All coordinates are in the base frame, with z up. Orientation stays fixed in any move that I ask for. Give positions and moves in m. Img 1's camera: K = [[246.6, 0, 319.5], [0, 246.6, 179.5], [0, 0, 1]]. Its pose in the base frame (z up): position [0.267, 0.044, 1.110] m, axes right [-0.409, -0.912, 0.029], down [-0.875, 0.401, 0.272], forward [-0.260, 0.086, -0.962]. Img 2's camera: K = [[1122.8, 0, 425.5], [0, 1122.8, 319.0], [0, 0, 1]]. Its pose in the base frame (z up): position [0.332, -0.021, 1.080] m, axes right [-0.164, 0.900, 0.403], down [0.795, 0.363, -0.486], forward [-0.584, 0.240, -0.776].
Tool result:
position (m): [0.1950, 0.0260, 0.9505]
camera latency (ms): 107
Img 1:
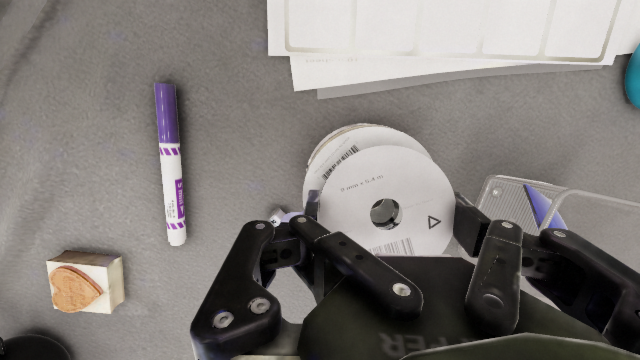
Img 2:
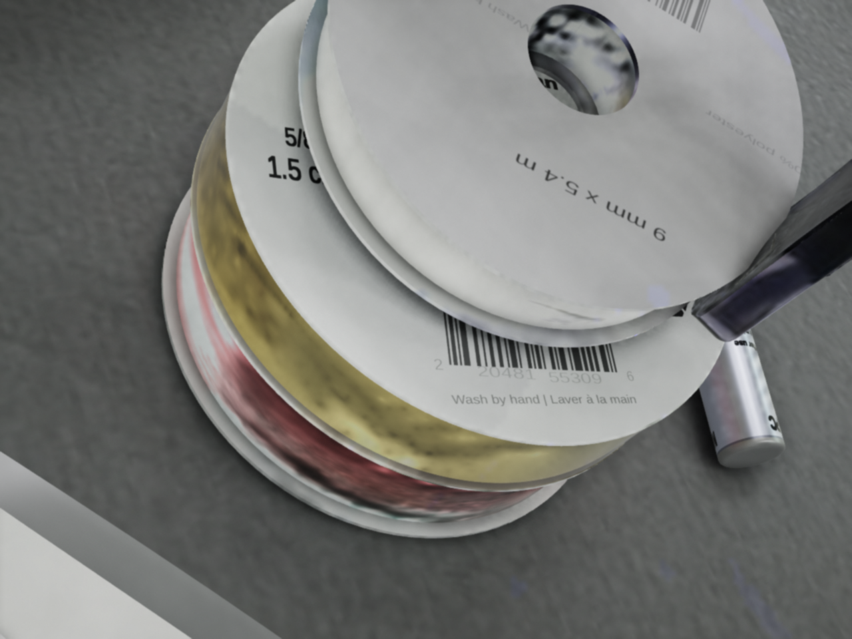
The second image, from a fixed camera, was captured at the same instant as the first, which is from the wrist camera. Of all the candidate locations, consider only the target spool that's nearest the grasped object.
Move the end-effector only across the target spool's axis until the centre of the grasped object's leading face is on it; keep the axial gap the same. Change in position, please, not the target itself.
[0.0049, 0.0012, 0.0000]
